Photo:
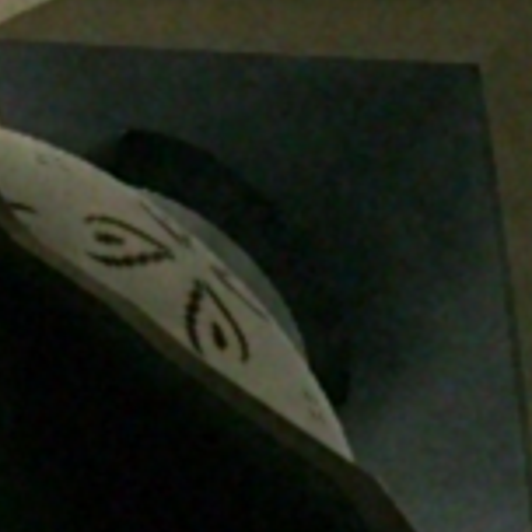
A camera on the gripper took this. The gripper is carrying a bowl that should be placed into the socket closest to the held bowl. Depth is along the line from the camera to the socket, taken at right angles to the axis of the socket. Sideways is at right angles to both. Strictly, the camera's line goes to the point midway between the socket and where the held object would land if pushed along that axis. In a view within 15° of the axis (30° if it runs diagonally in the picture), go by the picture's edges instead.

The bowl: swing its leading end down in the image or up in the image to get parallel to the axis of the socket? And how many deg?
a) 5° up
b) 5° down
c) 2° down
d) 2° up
b
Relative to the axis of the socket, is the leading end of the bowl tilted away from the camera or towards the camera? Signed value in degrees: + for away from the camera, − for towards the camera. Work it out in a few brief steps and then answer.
Leading end at (174, 319)
10 mm back along its center line: (133, 357)
If it were straight, that would be at (128, 354)
The difference has a component of 1.7 px towards the camera
At about 3.26 px/mm, that's 1.7 / 3.26 = 0.5 mm
Its rear end leans asin(0.5 / 10) = 3° that way, so its leading end points away from the camera
=> 3
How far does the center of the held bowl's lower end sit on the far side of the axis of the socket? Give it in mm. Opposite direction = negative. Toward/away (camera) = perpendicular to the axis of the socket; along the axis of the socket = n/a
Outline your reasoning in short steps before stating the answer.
Leading end at (174, 319), socket at (197, 297)
Gap along the axis ≈ 10.3 mm
Pushed straight in, it lands at (217, 284)
Its miss has a component of 24.0 px towards the camera
Scale that way ≈ 3.49 px/mm
Offset = 24.0 / 3.49 = 6.9 mm
=> -6.9
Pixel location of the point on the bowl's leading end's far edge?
(110, 368)
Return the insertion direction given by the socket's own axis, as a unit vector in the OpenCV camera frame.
[0.66, -0.35, 0.66]
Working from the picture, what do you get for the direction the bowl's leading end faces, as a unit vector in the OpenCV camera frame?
[0.59, -0.39, 0.71]
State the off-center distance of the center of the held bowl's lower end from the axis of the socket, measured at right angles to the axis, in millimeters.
6.9 mm
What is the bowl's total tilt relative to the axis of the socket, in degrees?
6°
